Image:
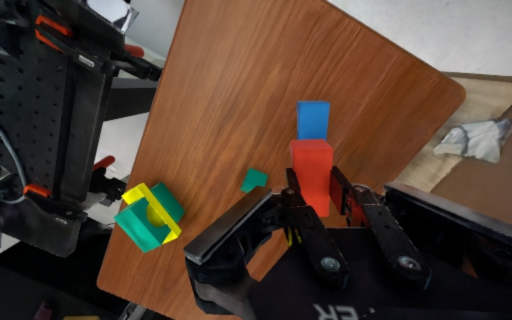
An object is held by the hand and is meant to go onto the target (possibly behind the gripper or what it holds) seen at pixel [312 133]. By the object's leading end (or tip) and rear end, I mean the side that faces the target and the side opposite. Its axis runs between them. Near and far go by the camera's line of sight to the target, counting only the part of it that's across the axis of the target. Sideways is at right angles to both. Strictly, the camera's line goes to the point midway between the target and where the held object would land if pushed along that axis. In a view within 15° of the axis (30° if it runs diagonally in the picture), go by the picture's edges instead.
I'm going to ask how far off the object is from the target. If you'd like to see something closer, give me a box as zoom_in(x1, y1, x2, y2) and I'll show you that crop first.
zoom_in(190, 60, 390, 260)
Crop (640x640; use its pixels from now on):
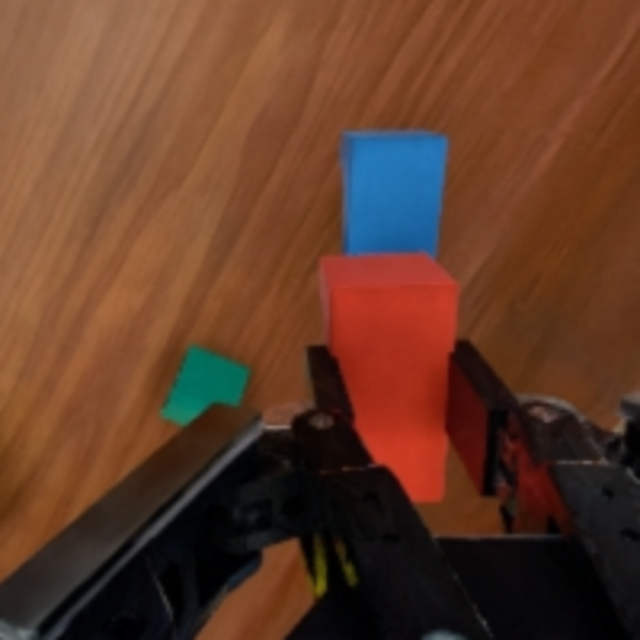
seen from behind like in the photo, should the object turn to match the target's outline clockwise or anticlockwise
clockwise
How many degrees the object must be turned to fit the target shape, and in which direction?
2° clockwise
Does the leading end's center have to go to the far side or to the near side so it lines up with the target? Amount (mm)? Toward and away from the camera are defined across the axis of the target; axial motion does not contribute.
Near side, 18.7 mm
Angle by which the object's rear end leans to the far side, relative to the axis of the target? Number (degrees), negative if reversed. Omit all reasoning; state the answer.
1
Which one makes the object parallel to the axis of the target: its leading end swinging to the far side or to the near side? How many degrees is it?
Far side, 1°
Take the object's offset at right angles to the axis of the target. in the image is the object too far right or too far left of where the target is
too far left
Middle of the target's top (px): (392, 235)
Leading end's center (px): (370, 354)
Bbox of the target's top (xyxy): [342, 135, 449, 324]
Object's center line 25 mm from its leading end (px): (386, 393)
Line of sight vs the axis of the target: 17°
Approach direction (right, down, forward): [0.08, -0.34, 0.94]
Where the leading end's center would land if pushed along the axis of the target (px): (355, 317)
